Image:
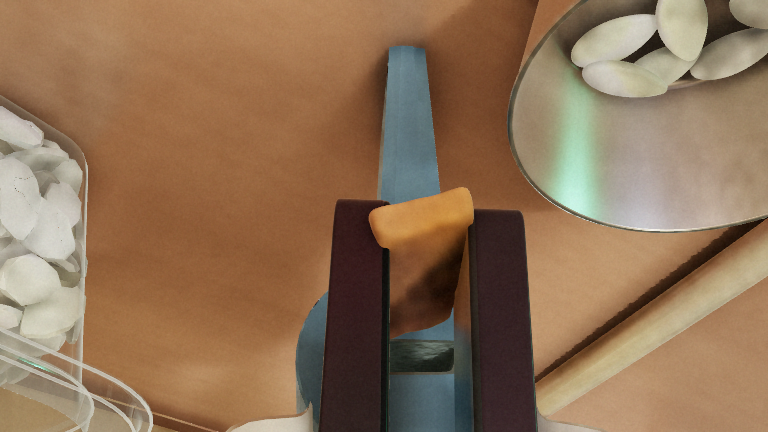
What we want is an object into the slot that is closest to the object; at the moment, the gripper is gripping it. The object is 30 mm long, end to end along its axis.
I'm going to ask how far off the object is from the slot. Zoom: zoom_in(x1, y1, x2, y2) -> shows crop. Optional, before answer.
zoom_in(160, 112, 480, 432)
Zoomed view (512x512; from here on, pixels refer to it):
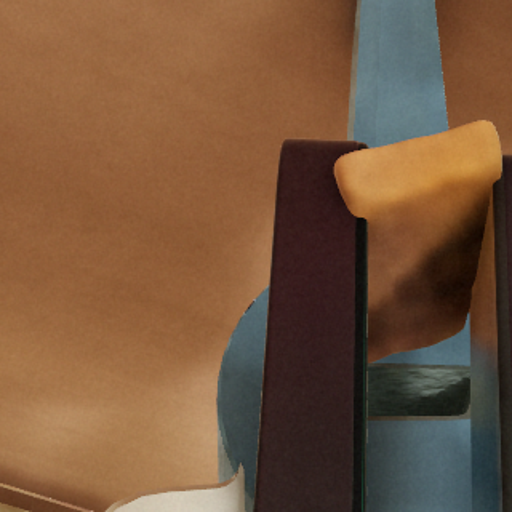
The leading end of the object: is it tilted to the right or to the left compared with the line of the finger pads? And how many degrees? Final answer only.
0.6° left
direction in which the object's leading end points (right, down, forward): [-0.04, 0.55, 0.83]
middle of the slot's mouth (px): [409, 392]
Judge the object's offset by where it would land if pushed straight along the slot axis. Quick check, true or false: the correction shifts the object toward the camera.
False
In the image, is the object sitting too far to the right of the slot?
No
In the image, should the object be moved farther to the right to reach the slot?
Yes
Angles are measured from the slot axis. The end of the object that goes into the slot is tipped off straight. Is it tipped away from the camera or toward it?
away
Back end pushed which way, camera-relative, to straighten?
Away from the camera.
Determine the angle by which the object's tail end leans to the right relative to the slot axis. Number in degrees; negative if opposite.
-1.0
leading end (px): [399, 339]
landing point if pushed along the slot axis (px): [387, 410]
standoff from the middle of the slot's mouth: 13 mm
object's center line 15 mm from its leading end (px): [410, 255]
